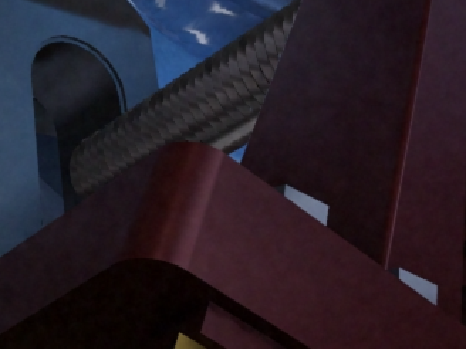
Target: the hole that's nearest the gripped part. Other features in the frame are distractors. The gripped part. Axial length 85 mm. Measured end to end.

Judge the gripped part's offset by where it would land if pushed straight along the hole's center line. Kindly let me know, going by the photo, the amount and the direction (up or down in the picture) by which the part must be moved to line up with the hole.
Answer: Up, 3.5 mm

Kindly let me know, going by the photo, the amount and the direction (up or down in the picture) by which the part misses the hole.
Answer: Down, 3.5 mm

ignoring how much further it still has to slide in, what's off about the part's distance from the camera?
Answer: it's too far

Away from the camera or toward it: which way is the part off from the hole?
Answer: away

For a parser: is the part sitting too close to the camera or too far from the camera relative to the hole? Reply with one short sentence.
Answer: It is too far from the camera.

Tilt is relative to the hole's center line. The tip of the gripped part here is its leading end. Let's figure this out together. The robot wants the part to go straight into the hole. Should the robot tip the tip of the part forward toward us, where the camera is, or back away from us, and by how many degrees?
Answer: Forward toward us, 9 degrees.
